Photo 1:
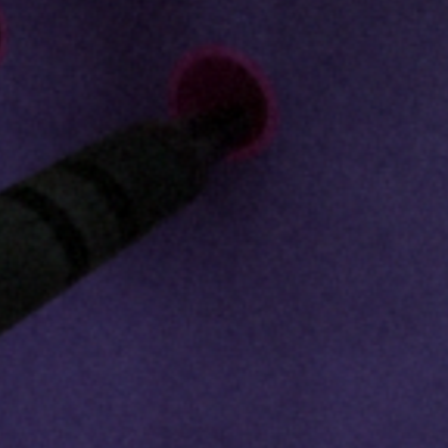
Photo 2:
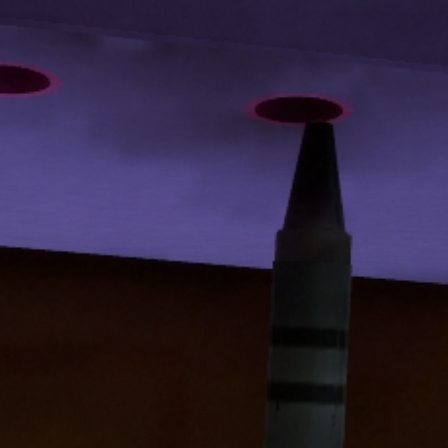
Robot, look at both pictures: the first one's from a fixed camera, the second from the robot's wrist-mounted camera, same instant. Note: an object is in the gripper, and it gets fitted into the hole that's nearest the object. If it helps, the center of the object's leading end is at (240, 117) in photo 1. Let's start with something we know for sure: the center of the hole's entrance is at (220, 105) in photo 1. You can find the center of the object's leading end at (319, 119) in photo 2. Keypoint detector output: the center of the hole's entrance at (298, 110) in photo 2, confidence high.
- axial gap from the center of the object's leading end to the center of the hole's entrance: 0.6 mm
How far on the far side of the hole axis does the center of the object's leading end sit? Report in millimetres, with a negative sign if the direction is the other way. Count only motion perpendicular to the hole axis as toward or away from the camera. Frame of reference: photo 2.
1.0
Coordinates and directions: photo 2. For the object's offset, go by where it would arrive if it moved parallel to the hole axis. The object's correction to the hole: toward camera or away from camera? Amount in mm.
Toward camera, 1.0 mm.
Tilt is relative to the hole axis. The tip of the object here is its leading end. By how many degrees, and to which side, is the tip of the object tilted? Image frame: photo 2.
2° to the right
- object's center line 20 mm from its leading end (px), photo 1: (103, 202)
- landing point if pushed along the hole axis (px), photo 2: (319, 113)
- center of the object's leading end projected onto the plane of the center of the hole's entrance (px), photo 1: (243, 115)
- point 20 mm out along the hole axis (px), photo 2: (294, 301)
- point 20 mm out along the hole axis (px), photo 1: (83, 164)
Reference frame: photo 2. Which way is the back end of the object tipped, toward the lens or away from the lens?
Away from the lens
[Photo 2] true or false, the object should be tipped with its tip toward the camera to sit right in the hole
false
